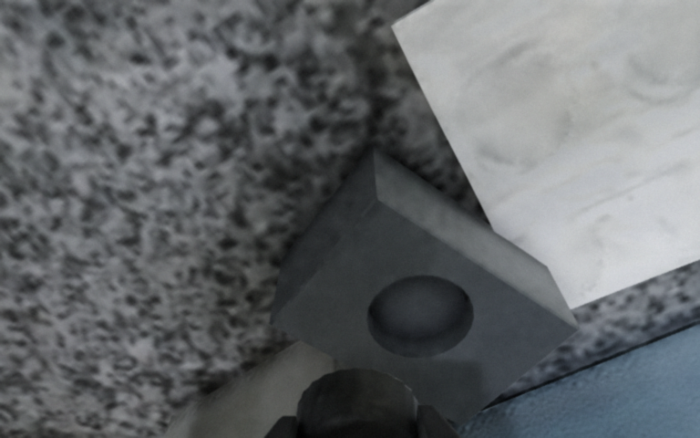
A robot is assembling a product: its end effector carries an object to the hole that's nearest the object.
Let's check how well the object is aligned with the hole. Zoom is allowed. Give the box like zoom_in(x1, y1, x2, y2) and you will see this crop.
zoom_in(130, 58, 510, 438)
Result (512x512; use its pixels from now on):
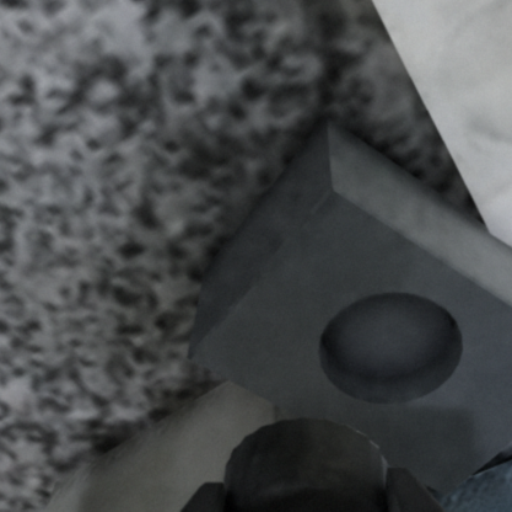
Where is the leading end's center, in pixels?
[306, 475]
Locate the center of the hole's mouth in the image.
[390, 350]
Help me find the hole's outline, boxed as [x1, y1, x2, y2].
[318, 292, 462, 404]
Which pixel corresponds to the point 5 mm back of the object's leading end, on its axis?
[306, 501]
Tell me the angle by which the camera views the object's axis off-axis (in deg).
48
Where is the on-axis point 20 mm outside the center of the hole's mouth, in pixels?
[403, 429]
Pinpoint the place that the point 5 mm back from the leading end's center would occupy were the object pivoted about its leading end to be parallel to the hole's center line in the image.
[306, 502]
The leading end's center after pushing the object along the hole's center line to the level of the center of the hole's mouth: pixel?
[305, 349]
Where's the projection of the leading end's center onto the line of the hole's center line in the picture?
[410, 476]
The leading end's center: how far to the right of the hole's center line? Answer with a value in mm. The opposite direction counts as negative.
-16
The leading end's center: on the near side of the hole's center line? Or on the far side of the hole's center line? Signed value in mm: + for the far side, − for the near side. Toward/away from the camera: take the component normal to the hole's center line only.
-2
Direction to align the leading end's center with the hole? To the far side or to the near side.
far side
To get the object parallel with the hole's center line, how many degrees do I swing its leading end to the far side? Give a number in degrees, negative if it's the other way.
-1
